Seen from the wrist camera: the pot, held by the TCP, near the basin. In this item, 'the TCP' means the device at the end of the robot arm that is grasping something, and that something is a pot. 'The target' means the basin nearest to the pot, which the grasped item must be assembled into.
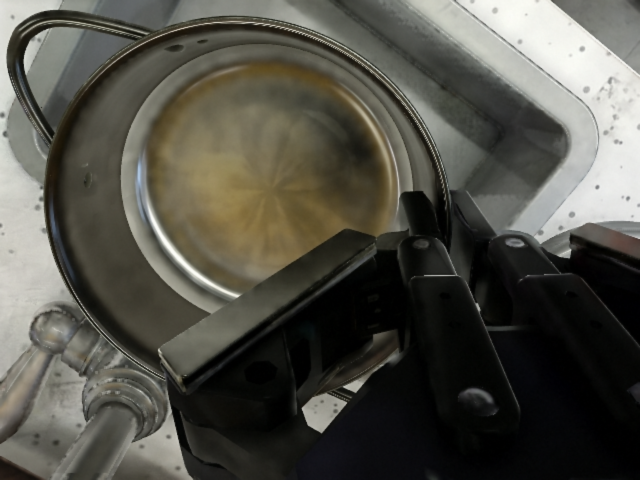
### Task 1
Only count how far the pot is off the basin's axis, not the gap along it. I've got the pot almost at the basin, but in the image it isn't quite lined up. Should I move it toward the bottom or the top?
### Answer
top

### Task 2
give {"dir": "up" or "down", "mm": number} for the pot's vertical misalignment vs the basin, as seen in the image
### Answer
{"dir": "down", "mm": 17}

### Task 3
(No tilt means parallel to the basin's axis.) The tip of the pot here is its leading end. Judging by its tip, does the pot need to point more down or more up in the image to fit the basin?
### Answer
down

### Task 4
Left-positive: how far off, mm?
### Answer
12 mm

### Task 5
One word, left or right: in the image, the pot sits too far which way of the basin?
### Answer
left
